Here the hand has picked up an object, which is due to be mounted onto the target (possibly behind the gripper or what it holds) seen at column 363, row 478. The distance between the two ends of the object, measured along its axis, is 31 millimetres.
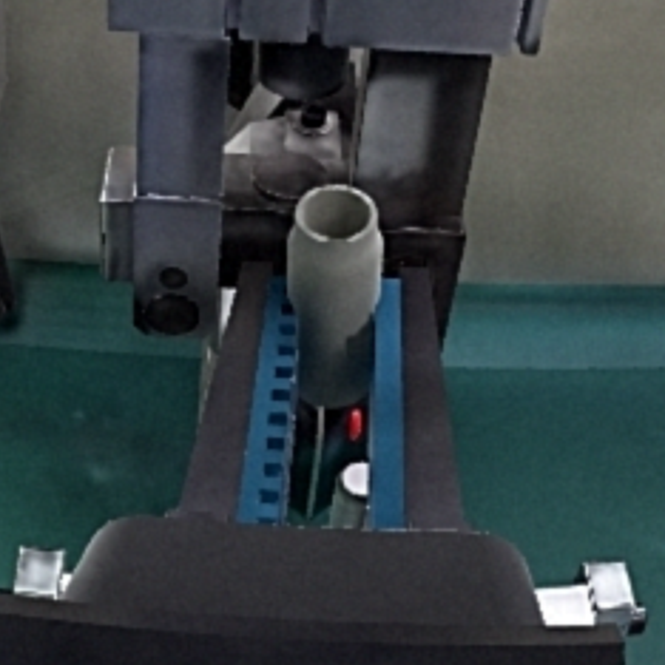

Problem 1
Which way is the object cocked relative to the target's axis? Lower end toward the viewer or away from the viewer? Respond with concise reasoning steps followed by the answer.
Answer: If it were straight, the object would be seen about 43° from end-on
It's seen about 37° from end-on
Its upper end leans 43 - 37 = 6° toward the viewer, so its lower end points away from the viewer
Answer: Away
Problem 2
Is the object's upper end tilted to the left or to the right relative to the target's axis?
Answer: Left
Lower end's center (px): (330, 376)
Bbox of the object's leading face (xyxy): [288, 343, 373, 410]
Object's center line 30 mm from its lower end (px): (336, 216)
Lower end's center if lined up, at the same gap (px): (381, 381)
